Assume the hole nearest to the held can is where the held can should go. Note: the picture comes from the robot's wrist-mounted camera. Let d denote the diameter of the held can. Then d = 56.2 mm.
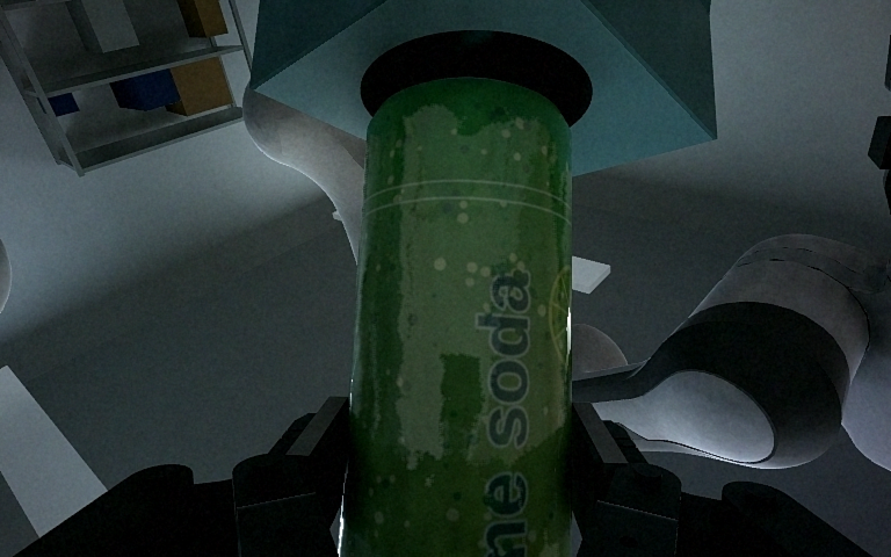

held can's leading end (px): (469, 120)
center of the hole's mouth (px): (474, 102)
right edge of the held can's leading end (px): (557, 122)
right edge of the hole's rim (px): (589, 104)
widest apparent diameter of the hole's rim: 232 px
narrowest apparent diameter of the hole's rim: 121 px
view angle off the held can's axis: 64°
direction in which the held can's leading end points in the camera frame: [0.04, -0.98, 0.18]
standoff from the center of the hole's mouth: 1.1 mm
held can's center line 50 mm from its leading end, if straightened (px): (463, 295)
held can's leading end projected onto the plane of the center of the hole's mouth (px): (469, 116)
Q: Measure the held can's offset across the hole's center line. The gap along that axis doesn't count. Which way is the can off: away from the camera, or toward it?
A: away
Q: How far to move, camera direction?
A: 7.5 mm toward the camera.
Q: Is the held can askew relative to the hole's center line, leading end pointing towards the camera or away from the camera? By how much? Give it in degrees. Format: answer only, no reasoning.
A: towards, 1°
